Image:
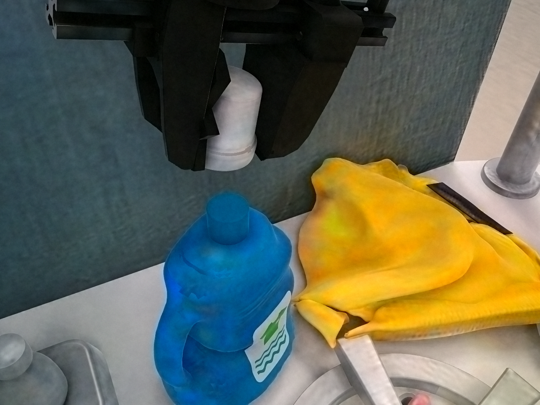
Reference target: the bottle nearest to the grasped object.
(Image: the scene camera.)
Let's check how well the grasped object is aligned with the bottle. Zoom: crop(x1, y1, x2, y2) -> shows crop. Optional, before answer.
crop(80, 60, 340, 320)
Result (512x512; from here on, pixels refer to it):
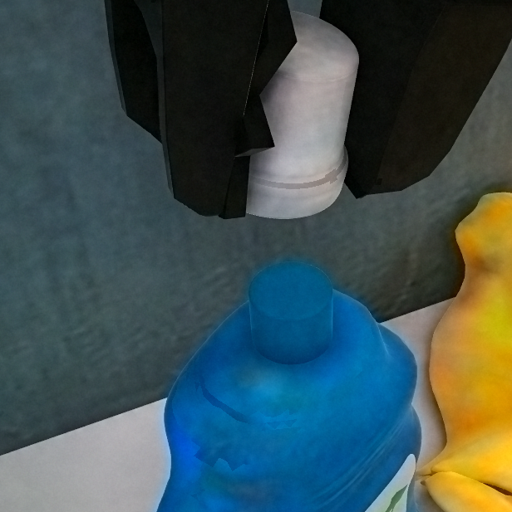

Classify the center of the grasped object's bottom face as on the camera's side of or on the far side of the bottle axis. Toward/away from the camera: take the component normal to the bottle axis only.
Camera's side

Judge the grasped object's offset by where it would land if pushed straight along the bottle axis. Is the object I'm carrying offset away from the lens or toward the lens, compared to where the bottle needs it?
It's offset toward the lens.

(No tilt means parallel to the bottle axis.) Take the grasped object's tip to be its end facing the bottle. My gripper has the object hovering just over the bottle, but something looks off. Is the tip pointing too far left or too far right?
Too far left.

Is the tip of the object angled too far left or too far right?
Too far left

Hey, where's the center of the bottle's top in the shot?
(290, 288)

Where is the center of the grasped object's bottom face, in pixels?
(266, 169)

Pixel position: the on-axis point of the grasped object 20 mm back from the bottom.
(292, 64)

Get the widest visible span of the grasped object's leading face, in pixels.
155 px

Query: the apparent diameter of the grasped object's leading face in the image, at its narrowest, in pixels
92 px

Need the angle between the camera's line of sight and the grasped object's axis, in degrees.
53.4°

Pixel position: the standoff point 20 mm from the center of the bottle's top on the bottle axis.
(287, 204)

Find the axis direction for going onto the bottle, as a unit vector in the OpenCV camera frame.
[-0.04, 0.72, 0.70]

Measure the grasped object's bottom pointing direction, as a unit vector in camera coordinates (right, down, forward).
[-0.26, 0.71, 0.66]

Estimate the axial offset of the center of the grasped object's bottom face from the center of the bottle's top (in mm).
28 mm

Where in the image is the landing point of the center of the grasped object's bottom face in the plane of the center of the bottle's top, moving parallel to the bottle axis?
(272, 292)

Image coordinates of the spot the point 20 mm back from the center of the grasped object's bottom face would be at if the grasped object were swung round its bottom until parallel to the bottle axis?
(261, 62)

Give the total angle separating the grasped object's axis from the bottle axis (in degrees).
13.2°
